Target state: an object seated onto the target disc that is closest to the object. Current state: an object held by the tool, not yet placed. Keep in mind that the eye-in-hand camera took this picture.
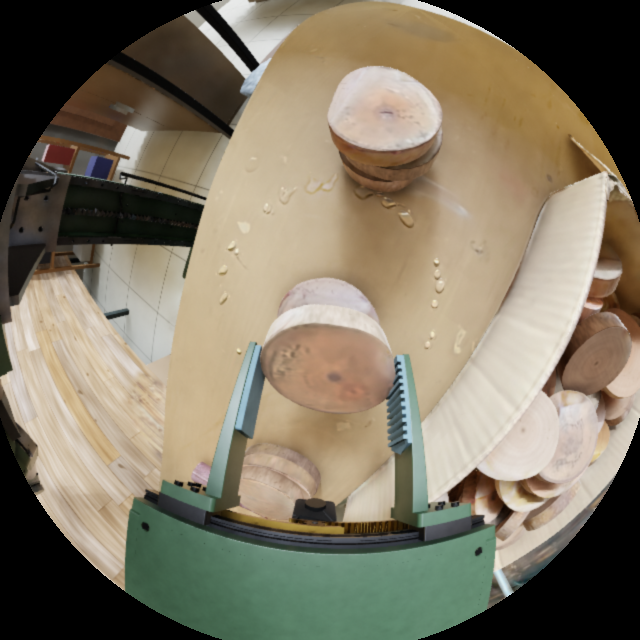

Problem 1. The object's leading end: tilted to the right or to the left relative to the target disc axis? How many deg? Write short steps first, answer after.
Leading end at (328, 355)
10 mm back along its center line: (327, 367)
If it were straight, that would be at (324, 362)
The difference has a component of 2.3 px to the right
At about 1.83 px/mm, that's 2.3 / 1.83 = 1.3 mm
Its tail end leans asin(1.3 / 10) = 7° that way, so its leading end points to the left
Final answer: 7° left

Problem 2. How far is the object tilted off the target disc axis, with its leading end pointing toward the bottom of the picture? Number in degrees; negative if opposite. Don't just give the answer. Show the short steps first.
Leading end at (328, 355)
10 mm back along its center line: (327, 367)
If it were straight, that would be at (324, 362)
The difference has a component of 5.2 px toward the bottom of the picture
At about 1.71 px/mm, that's 5.2 / 1.71 = 3.0 mm
Its tail end leans asin(3.0 / 10) = 17° that way, so its leading end points toward the top of the picture
Final answer: -17

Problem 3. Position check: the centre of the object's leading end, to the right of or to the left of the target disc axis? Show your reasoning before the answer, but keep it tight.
Leading end at (328, 355), target disc at (325, 329)
Gap along the axis ≈ 21.3 mm
Pushed straight on, it lands at (334, 344)
Its miss has a component of 8.7 px to the right
Scale that way ≈ 1.5 px/mm
Offset = 8.7 / 1.5 = 5.8 mm
Final answer: right

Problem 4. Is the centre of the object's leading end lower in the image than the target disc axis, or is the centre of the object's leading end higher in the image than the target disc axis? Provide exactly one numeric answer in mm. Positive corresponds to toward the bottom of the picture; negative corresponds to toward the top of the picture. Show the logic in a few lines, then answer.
Leading end at (328, 355), target disc at (325, 329)
Gap along the axis ≈ 21.3 mm
Pushed straight on, it lands at (334, 344)
Its miss has a component of 14.0 px toward the bottom of the picture
Scale that way ≈ 1.46 px/mm
Offset = 14.0 / 1.46 = 9.6 mm
Final answer: 9.6
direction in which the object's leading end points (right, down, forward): [0.09, -0.49, 0.87]
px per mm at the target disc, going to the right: 1.5
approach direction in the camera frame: [0.23, -0.20, 0.95]
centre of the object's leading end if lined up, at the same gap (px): (318, 339)
